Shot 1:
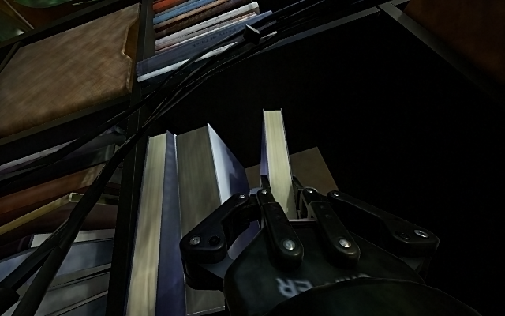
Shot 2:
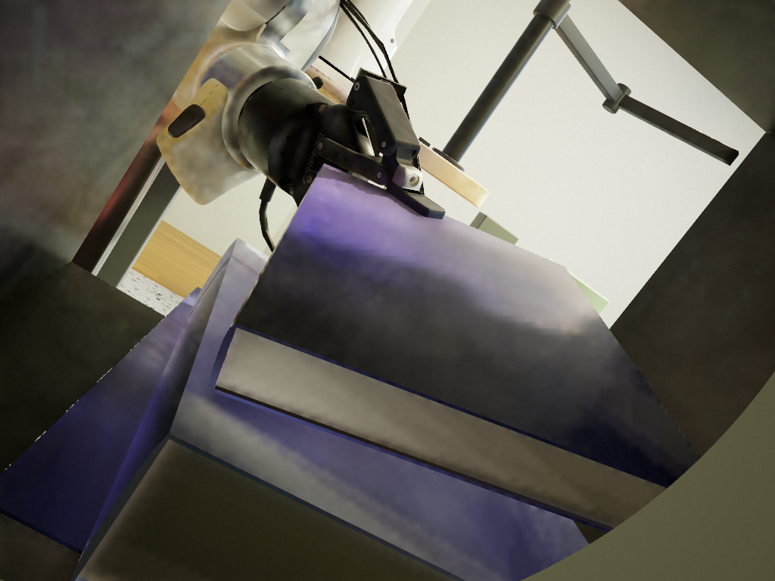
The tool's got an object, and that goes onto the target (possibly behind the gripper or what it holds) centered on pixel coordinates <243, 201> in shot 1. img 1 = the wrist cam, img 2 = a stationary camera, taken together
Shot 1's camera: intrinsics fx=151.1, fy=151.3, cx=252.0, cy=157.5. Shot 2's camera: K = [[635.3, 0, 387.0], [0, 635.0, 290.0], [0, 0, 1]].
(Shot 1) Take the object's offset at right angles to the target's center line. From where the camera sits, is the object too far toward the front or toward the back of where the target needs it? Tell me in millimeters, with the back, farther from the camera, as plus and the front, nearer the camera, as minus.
-16.1 mm

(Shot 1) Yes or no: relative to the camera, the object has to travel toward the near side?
No

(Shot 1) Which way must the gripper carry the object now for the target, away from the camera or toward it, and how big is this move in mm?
Away from the camera, 16.1 mm.

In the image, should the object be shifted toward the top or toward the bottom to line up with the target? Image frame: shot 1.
Toward the bottom

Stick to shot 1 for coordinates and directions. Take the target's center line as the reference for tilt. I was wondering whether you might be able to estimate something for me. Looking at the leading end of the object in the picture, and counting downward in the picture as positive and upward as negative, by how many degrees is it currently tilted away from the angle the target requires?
-14°

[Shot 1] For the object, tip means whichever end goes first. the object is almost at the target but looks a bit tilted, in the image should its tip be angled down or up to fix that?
its tip should be angled down.

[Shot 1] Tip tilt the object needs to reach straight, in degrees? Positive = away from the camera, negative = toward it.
+7°

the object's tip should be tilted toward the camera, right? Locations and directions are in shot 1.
no
